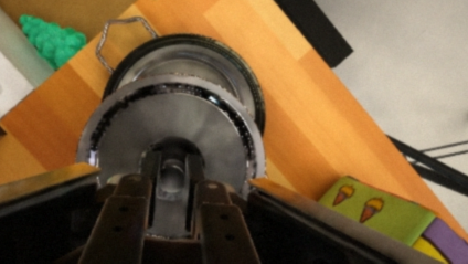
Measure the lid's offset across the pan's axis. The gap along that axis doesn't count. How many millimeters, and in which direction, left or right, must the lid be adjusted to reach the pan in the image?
8 mm, right
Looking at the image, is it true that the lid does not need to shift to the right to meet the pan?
No
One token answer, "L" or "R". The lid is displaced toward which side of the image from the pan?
L
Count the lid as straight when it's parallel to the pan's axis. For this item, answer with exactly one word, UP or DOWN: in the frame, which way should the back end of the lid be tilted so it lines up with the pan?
UP
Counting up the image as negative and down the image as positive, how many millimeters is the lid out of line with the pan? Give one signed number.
+25 mm
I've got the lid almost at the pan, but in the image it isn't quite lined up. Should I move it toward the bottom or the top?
top
